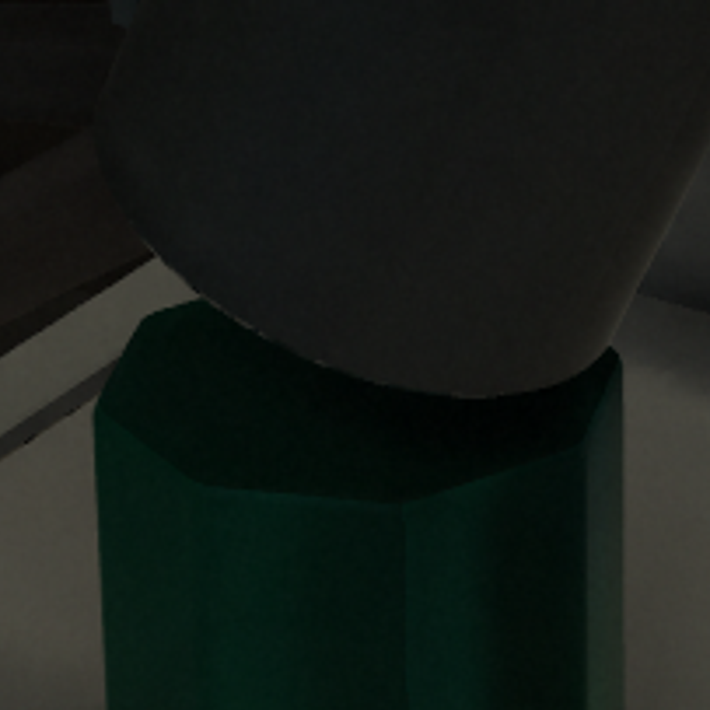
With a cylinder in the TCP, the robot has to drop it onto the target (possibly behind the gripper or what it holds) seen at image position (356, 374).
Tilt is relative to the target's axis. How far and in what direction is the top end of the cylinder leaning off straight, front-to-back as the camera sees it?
8° toward the camera
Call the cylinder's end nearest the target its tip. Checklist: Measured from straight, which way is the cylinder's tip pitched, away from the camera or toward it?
The tip is pitched 8° away from the camera.
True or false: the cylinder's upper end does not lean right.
false
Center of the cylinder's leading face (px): [354, 220]
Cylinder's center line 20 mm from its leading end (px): [452, 12]
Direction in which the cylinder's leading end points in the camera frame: [-0.36, 0.72, 0.59]
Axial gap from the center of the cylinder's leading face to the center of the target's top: 13.0 mm
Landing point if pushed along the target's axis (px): [358, 373]
